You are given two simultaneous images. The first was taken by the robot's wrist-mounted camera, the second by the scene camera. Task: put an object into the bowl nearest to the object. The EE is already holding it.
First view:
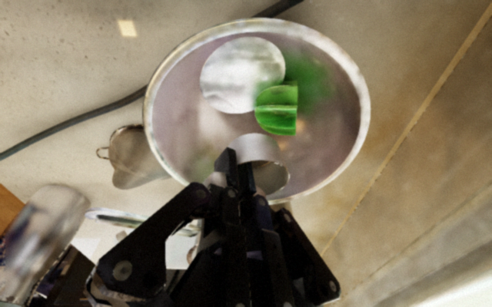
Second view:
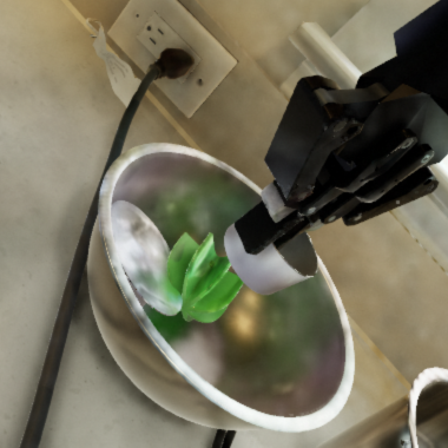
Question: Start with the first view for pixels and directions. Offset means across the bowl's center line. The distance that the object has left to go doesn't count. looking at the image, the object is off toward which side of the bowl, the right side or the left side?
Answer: the left side
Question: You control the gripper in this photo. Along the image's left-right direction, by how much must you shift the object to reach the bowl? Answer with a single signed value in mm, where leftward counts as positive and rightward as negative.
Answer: -2.3 mm
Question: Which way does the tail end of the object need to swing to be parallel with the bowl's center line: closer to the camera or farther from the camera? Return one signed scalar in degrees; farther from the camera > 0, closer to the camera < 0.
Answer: -7
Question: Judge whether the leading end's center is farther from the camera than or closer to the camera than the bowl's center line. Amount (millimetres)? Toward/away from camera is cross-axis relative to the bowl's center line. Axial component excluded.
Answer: Farther, 0.4 mm
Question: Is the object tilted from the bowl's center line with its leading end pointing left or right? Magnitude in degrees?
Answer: Left, 2 deg
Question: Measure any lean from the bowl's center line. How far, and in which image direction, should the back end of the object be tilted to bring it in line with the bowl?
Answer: 2° to the left
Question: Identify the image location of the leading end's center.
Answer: (253, 151)
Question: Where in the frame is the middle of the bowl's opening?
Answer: (255, 144)
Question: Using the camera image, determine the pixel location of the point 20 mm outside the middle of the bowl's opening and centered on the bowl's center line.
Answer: (256, 159)
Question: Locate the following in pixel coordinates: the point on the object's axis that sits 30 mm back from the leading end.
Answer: (255, 179)
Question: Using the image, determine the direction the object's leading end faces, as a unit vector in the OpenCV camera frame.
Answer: [-0.05, -0.76, 0.65]
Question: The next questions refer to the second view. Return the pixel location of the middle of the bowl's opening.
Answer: (240, 265)
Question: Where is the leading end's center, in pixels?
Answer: (249, 260)
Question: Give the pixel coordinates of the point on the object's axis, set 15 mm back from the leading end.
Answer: (268, 248)
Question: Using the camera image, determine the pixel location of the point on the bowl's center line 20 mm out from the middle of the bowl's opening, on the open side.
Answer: (262, 247)
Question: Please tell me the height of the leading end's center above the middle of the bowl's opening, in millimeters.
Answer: 8.3 mm
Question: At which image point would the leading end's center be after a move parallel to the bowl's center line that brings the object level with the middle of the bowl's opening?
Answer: (240, 268)
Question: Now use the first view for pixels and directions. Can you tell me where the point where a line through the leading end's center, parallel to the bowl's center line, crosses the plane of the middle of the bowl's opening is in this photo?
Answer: (252, 145)
